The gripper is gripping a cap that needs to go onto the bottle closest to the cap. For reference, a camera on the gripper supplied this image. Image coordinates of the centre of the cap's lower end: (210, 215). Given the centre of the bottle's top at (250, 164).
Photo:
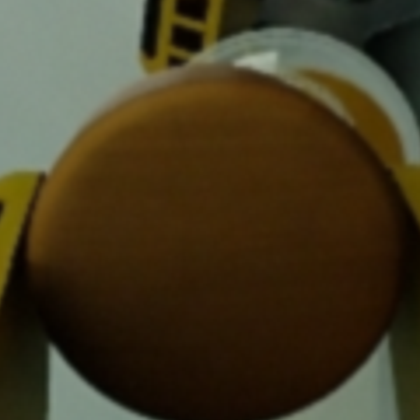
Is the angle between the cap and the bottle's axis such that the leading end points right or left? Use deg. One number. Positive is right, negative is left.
-15
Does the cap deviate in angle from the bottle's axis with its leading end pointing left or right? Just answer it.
Left
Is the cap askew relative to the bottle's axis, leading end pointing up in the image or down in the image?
Up
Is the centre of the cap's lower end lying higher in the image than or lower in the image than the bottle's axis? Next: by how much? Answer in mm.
9 mm lower
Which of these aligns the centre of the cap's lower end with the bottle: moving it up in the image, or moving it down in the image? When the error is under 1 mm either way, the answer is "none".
Up
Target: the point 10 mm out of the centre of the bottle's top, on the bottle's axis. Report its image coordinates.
(240, 162)
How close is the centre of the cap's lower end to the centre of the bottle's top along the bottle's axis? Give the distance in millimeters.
Hard to tell when looking along the axis: roughly 0 to 13 mm. A look from the side would settle it.
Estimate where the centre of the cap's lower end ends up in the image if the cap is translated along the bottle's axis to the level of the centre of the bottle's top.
(223, 213)
